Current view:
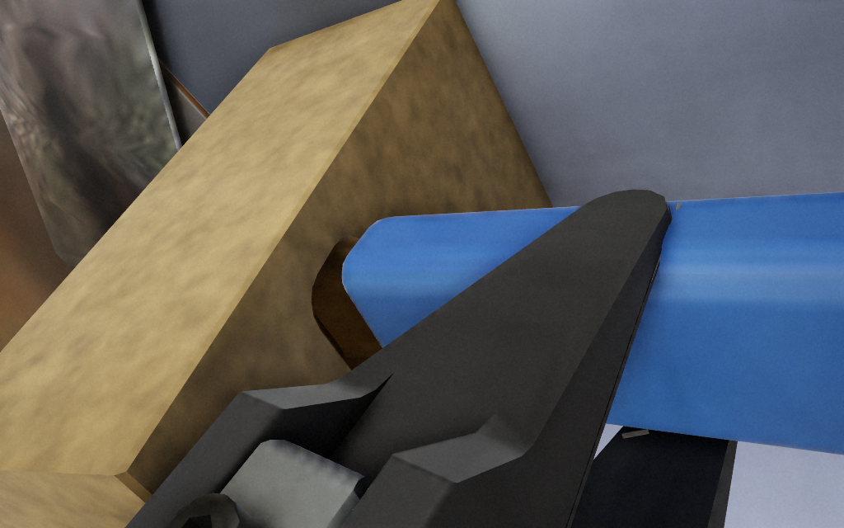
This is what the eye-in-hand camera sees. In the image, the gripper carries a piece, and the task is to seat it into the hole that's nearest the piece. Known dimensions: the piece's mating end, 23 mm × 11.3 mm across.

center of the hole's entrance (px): (379, 335)
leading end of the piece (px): (389, 311)
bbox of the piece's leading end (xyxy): [332, 229, 437, 391]
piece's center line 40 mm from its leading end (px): (738, 327)
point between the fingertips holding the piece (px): (682, 280)
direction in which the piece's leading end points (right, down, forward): [-0.78, 0.00, 0.63]
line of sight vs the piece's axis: 49°
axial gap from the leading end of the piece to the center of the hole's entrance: 2 mm
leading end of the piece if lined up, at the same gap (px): (390, 334)
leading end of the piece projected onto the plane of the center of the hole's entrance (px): (378, 312)
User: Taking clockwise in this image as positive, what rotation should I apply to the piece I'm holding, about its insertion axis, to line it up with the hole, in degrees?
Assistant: -2°
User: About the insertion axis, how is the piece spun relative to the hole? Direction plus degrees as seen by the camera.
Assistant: CW 2°
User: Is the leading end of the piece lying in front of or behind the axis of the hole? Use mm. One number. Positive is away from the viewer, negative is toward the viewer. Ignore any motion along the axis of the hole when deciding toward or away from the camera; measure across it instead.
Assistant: 0
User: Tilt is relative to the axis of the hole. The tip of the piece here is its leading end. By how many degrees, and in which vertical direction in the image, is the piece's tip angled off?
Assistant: 7° up
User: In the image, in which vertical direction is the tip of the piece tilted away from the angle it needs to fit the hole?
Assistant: Up
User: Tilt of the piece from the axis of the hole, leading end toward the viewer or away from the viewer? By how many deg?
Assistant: away, 6°
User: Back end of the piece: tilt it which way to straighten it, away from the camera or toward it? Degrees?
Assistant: Away from the camera, 6°
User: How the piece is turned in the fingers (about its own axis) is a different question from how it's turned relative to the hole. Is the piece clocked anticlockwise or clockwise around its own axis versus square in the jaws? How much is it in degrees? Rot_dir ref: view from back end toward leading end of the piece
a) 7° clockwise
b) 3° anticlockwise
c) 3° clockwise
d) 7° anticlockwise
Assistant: c
